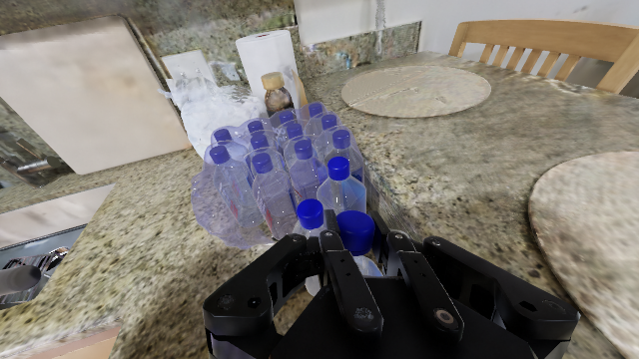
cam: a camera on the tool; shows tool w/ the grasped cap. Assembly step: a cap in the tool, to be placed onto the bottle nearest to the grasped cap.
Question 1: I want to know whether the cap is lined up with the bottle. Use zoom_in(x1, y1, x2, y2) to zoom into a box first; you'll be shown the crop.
zoom_in(300, 200, 400, 300)
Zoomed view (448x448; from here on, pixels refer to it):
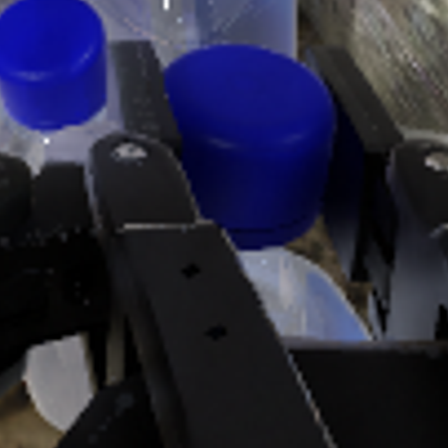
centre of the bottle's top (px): [236, 286]
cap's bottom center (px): [233, 186]
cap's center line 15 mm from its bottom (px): [242, 113]
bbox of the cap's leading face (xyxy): [146, 131, 322, 252]
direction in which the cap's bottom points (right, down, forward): [-0.03, 0.91, 0.41]
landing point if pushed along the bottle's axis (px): [238, 269]
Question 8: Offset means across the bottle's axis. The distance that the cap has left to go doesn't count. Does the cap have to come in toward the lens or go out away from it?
in
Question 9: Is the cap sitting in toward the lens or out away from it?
out
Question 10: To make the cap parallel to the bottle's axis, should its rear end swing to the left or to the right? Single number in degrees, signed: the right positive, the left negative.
-8
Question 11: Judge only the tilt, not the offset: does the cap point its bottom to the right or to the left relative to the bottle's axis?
left
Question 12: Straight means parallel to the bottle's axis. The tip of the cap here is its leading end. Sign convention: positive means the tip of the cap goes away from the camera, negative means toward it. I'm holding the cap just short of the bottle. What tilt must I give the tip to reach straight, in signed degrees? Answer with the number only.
18
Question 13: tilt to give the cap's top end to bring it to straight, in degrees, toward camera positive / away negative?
+18°
